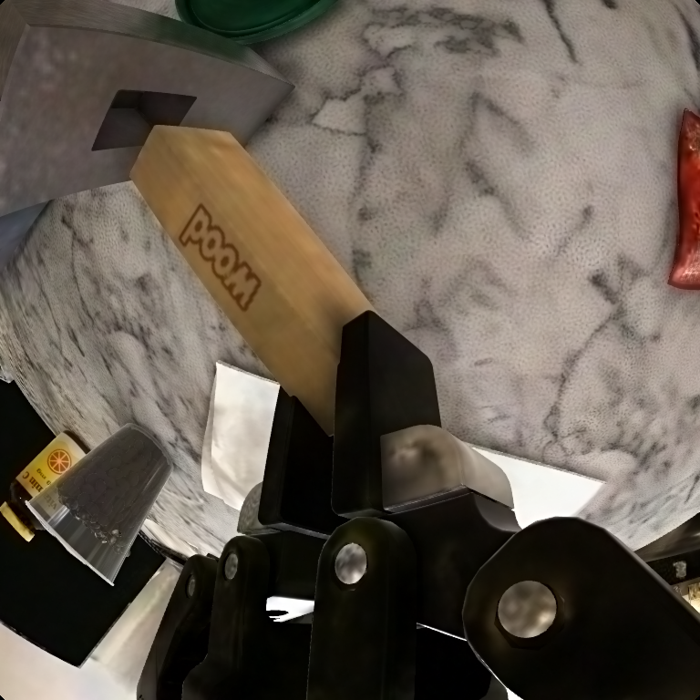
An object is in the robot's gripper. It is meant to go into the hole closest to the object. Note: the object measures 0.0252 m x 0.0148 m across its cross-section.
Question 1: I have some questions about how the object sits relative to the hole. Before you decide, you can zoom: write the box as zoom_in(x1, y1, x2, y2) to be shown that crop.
zoom_in(0, 20, 390, 410)
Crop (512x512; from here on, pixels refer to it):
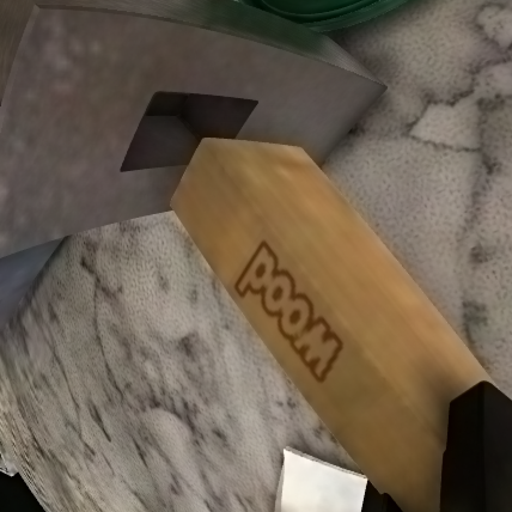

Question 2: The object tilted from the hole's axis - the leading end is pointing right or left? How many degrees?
3.7° right

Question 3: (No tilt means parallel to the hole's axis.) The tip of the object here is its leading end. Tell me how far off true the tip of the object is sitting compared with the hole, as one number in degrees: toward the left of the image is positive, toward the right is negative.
-3.7°

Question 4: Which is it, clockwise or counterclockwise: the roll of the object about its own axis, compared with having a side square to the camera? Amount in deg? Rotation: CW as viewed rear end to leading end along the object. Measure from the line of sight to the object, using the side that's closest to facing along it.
34.4° counterclockwise

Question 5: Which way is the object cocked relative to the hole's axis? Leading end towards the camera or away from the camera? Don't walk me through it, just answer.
away

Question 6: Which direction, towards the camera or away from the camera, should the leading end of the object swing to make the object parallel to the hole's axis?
towards

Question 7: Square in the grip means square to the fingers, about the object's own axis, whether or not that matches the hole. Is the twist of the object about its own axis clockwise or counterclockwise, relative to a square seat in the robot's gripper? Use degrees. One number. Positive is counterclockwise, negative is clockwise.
-0.3

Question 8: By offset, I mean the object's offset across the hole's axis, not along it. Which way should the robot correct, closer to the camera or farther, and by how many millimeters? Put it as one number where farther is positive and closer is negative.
-2.6 mm

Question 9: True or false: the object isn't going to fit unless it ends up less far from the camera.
True
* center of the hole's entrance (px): [191, 131]
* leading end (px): [237, 171]
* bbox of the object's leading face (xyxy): [167, 135, 301, 204]
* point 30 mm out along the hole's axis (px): [277, 225]
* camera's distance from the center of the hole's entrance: 9.7 cm
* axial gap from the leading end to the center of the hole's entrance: 13.8 mm
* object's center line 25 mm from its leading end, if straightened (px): [316, 258]
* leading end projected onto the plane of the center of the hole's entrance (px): [201, 132]
